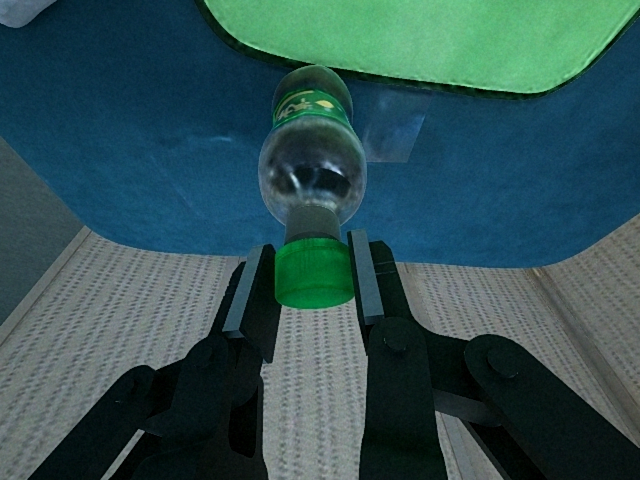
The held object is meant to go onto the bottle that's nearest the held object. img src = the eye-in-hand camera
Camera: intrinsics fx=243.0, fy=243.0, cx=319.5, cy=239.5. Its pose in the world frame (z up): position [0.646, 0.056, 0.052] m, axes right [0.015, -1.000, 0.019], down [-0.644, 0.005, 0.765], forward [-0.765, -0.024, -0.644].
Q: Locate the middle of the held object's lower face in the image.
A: (313, 256)
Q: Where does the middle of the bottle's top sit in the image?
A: (312, 251)
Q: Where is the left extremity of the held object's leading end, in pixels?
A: (275, 258)
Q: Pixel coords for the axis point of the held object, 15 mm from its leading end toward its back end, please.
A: (315, 292)
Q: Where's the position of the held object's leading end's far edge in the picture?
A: (313, 271)
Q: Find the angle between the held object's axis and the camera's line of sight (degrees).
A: 64°
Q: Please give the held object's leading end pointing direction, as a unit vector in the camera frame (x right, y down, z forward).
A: [-0.06, -0.87, 0.49]
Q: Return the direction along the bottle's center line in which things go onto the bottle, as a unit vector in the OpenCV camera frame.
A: [-0.02, -0.76, 0.64]
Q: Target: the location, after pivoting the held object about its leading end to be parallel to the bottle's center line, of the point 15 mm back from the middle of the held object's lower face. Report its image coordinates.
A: (313, 290)
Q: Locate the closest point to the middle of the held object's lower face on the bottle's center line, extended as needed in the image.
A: (312, 264)
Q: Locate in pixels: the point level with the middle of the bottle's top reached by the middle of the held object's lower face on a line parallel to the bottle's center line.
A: (313, 243)
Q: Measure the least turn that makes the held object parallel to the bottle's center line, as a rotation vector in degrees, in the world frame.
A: [-3, 10, 0]
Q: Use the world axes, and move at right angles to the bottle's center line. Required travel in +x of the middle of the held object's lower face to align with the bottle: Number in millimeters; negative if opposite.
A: -5.4
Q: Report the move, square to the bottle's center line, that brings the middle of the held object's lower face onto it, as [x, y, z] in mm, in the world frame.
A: [-5.4, 0.4, 0.0]
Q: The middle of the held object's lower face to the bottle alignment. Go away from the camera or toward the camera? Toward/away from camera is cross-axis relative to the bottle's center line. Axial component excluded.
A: Away
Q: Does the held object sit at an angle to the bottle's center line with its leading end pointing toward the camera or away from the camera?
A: Toward
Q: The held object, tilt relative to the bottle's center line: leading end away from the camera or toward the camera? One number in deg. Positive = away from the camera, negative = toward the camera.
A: -10
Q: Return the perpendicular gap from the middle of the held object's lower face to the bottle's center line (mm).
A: 5.5 mm
